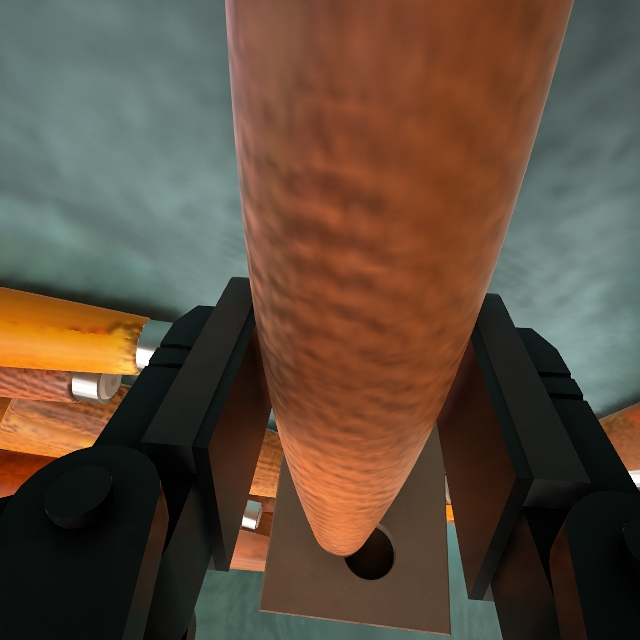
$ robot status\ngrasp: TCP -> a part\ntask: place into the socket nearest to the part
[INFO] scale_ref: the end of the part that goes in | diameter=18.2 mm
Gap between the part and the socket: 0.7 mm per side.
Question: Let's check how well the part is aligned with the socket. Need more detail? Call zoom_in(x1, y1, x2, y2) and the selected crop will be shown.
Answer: zoom_in(240, 430, 430, 620)
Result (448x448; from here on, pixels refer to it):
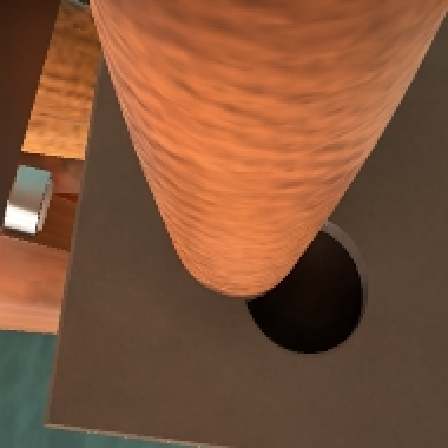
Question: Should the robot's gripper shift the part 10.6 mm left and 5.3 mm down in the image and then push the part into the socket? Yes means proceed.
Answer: No. That move goes the wrong way. Tilt the part's tail end 4° down in the image, pivoting on its leading end. Shift the part 10.6 mm right and 5.3 mm down in the image. Then slide it straight in.
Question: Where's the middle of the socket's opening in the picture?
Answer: [305, 282]
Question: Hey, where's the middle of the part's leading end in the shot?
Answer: [236, 241]
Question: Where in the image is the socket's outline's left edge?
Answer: [242, 282]
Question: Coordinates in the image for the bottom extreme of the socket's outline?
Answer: [309, 353]
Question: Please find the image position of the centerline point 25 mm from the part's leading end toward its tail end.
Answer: [240, 199]
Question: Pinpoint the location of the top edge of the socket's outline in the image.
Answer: [301, 214]
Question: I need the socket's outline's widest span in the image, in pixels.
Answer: 140
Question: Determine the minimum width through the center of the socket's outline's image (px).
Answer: 124
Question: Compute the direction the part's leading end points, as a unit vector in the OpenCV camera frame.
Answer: [0.01, 0.60, 0.80]
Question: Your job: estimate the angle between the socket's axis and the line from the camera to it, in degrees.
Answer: 7
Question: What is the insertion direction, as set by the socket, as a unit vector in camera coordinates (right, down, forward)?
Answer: [0.05, 0.55, 0.84]
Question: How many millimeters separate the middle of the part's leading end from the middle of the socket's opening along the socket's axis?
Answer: Hard to tell when looking along the axis: probably 0 to 13 mm. A side view would settle it.
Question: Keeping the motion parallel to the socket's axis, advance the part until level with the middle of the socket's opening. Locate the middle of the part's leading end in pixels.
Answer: [236, 245]
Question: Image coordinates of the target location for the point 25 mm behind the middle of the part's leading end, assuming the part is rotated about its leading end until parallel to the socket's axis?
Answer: [234, 212]
